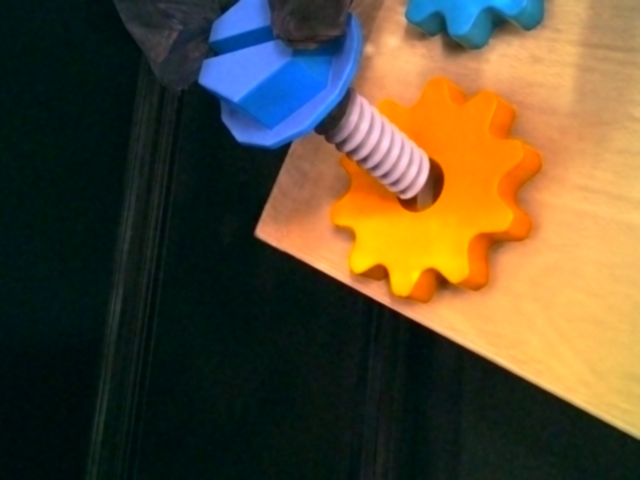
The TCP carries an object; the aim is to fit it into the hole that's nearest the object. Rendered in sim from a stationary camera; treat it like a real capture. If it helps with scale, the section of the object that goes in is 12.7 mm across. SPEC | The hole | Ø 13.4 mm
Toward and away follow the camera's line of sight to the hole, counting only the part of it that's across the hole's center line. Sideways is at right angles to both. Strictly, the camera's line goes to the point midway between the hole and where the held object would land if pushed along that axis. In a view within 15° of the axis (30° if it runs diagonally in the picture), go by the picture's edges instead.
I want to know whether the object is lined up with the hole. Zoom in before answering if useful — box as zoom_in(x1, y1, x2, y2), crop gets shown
zoom_in(290, 50, 500, 260)
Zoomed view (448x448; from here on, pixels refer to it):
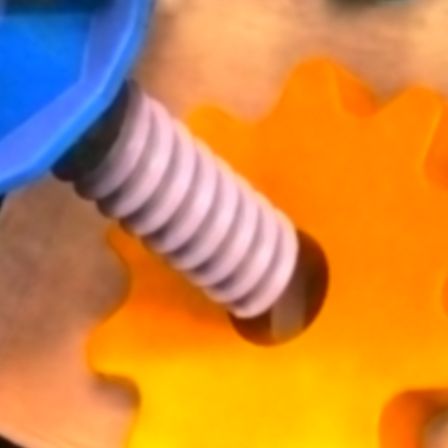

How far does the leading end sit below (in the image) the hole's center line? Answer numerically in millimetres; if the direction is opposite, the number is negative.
-1

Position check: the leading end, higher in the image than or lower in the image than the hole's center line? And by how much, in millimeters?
higher, 1 mm

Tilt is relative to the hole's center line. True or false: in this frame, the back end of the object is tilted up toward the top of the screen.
True

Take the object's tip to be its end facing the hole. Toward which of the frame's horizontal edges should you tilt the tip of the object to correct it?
Toward the top edge
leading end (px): (261, 274)
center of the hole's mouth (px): (276, 287)
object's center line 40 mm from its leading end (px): (43, 92)
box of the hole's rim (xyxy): [225, 229, 328, 345]
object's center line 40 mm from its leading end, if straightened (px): (23, 158)
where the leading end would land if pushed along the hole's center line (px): (280, 283)
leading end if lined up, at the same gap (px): (257, 278)
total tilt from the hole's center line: 9.7°
